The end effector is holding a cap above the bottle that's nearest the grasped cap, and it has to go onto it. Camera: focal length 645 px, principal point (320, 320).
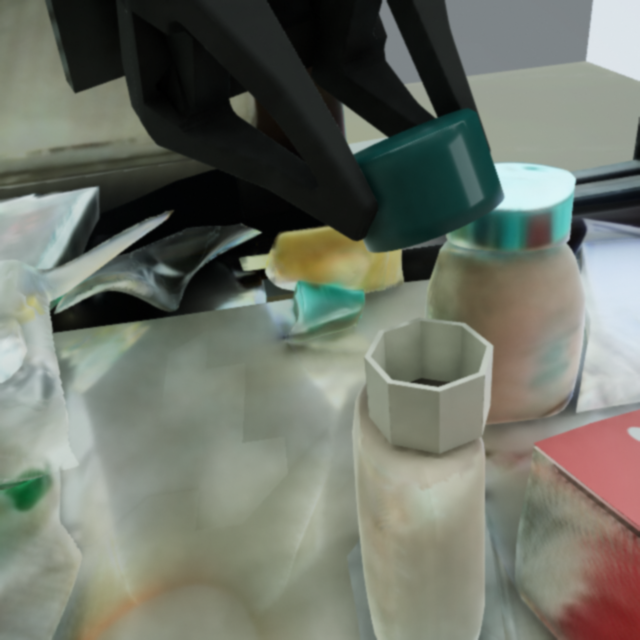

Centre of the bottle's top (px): (428, 351)
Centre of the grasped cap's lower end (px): (433, 221)
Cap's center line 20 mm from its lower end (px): (404, 144)
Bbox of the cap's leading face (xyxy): [366, 192, 504, 252]
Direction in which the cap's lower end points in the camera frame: [0.39, 0.88, 0.27]
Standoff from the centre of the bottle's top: 22.3 mm
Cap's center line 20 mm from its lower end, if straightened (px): (433, 141)
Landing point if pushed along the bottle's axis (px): (433, 299)
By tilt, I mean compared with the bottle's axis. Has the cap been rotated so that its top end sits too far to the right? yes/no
no
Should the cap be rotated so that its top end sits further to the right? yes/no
yes
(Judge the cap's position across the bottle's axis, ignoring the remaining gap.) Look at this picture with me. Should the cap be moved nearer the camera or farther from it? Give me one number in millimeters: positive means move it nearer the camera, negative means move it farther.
+23.9 mm
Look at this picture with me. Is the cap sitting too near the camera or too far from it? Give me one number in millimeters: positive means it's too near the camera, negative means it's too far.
-23.9 mm
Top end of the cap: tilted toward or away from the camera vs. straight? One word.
away
